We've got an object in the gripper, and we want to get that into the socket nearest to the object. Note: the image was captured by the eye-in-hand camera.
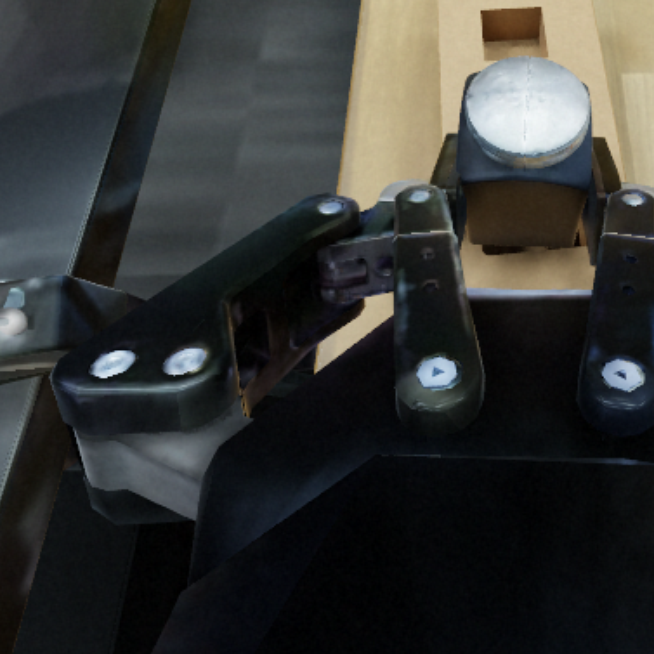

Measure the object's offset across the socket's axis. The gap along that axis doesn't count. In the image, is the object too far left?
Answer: Yes
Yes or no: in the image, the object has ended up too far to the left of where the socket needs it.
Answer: Yes
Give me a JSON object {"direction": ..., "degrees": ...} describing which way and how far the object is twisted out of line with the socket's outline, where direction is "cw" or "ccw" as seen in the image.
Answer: {"direction": "cw", "degrees": 8}
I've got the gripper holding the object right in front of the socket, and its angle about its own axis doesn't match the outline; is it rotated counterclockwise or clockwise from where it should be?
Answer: It's rotated 8° clockwise from where it should be.
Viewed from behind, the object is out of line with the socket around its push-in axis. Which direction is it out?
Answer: Clockwise
